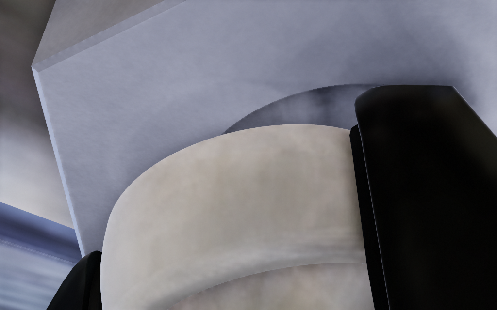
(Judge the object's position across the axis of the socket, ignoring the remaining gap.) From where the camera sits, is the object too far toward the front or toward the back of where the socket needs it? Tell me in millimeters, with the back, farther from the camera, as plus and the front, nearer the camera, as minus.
-6 mm

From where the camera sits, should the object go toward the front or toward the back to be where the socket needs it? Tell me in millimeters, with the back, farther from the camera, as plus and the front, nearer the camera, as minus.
+6 mm

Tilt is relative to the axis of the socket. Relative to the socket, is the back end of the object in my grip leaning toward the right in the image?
Yes

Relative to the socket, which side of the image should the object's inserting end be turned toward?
Right

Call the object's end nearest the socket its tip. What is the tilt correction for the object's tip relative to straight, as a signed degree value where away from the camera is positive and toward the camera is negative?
+8°

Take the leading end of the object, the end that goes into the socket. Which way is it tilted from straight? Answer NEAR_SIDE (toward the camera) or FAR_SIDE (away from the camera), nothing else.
NEAR_SIDE

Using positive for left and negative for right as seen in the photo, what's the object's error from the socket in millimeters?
+11 mm

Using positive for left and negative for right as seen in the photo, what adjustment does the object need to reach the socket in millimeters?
-11 mm

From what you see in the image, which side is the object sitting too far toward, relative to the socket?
The left
